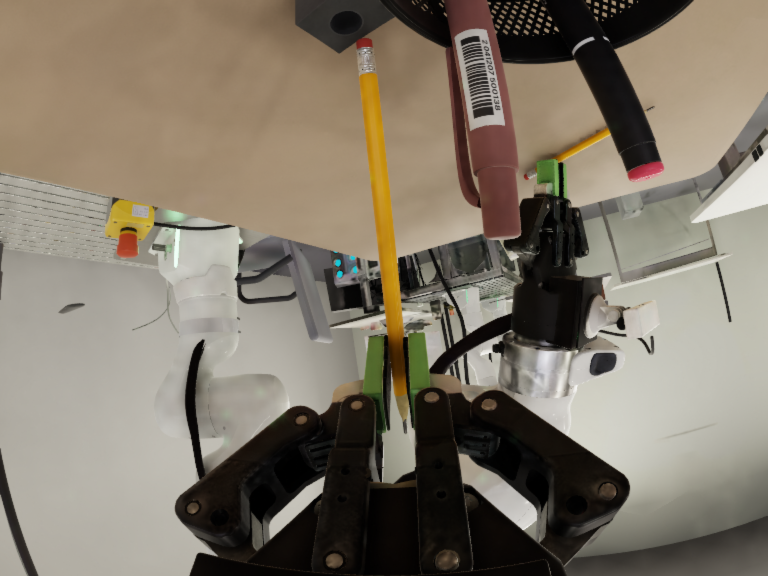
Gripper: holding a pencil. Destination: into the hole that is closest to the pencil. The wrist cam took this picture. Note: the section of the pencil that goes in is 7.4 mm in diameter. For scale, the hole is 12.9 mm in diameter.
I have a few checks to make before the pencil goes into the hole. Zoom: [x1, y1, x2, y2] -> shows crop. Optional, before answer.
[310, 0, 430, 120]
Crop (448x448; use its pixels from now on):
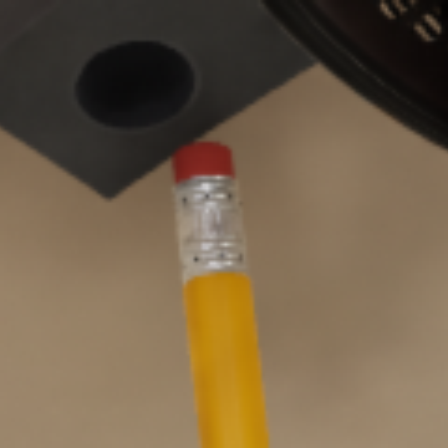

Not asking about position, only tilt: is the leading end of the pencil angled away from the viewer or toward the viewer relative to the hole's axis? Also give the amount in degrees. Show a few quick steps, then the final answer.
If it were straight, the pencil would be seen about 40° from end-on
It's seen about 66° from end-on
Its rear end leans 66 - 40 = 26° away from the viewer, so its leading end points toward the viewer
Final answer: toward, 26 degrees

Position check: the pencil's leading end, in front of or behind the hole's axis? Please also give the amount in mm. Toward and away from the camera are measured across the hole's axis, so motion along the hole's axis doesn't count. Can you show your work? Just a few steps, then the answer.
Leading end at (201, 151), hole at (135, 85)
Gap along the axis ≈ 3.1 mm
Pushed straight in, it lands at (198, 135)
Its miss has a component of 59.7 px away from the viewer
Scale that way ≈ 6.56 px/mm
Offset = 59.7 / 6.56 = 9.1 mm
Final answer: behind, 9.1 mm

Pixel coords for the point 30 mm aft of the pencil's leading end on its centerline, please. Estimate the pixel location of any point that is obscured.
(228, 394)

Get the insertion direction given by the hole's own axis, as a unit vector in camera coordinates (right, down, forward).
[-0.15, -0.97, 0.18]

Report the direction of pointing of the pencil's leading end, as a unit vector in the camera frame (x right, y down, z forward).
[-0.11, -0.96, -0.26]

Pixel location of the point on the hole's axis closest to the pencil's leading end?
(137, 102)
